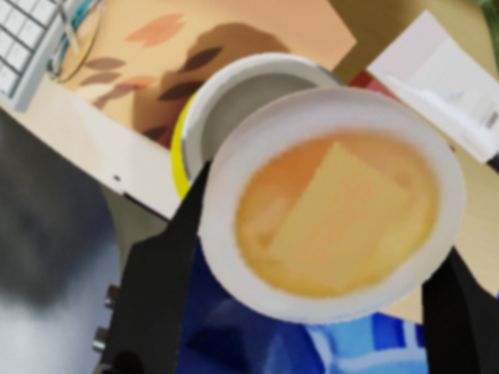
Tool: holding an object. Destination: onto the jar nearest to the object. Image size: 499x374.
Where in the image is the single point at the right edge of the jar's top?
(370, 146)
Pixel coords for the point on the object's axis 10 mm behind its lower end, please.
(337, 223)
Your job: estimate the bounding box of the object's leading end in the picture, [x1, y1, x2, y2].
[204, 86, 442, 290]
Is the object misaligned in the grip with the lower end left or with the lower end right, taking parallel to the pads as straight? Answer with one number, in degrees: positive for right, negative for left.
0
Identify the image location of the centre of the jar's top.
(274, 145)
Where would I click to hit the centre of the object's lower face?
(329, 203)
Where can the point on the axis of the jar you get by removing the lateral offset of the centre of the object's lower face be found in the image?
(272, 143)
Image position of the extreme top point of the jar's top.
(276, 52)
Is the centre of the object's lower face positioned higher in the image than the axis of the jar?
No
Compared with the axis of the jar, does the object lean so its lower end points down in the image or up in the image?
Up
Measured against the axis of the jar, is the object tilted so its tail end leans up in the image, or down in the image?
Down
